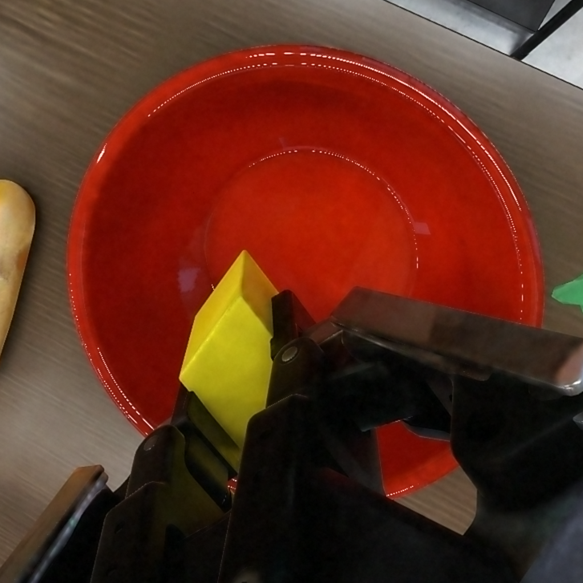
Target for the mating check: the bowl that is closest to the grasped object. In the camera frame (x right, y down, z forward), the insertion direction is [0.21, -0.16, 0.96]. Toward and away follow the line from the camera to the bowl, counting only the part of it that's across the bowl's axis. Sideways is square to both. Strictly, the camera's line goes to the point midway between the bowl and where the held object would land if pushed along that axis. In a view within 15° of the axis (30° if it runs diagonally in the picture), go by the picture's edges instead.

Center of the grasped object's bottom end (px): (255, 328)
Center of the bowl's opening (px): (283, 295)
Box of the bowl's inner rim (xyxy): [81, 68, 520, 496]
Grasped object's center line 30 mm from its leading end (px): (253, 379)
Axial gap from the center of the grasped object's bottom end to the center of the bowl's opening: 6.8 mm
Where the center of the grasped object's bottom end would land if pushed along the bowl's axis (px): (260, 320)

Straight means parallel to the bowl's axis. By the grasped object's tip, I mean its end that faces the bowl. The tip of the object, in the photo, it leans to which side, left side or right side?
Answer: left

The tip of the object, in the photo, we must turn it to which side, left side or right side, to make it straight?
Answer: right

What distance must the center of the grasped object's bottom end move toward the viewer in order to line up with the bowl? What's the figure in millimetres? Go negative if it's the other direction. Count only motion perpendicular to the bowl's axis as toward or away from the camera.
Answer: 12.1

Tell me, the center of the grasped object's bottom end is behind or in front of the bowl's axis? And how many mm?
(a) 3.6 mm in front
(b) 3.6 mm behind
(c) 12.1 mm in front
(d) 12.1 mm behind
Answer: d
